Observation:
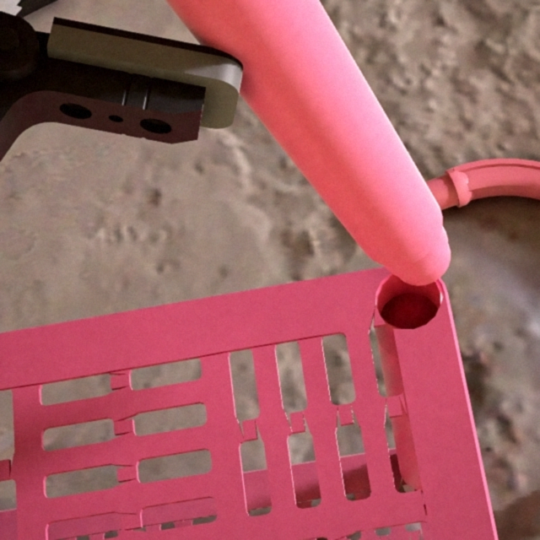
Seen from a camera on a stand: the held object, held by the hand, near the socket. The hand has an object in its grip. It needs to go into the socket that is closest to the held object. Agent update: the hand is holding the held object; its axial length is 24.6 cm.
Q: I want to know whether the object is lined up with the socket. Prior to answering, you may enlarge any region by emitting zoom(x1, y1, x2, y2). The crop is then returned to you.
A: zoom(330, 170, 540, 380)
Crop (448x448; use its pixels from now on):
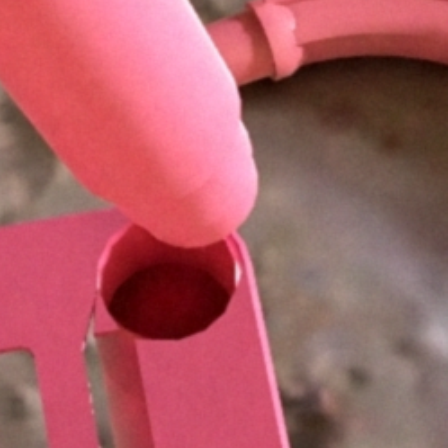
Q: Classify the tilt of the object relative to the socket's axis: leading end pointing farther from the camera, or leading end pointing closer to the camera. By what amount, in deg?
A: 0°
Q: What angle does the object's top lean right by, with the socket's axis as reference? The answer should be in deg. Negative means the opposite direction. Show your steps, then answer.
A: Leading end at (195, 188)
50 mm back along its center line: (94, 40)
If it were straight, that would be at (186, 28)
The difference has a component of 92.6 px left
At about 8.16 px/mm, that's 92.6 / 8.16 = 11.3 mm
Its top leans asin(11.3 / 50) = 13° that way, so its leading end points right
=> -13
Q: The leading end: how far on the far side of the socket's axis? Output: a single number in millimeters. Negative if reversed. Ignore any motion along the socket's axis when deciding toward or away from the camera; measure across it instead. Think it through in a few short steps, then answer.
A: Leading end at (195, 188), socket at (166, 275)
Gap along the axis ≈ 34.1 mm
Pushed straight in, it lands at (199, 274)
Its miss has a component of 1.0 px closer to the camera
Scale that way ≈ 6.04 px/mm
Offset = 1.0 / 6.04 = 0.2 mm
=> -0.2
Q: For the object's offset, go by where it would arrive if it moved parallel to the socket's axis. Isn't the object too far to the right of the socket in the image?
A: Yes
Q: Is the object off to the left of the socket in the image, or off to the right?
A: It's off to the right.
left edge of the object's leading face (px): (133, 198)
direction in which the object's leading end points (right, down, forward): [0.36, 0.36, 0.86]
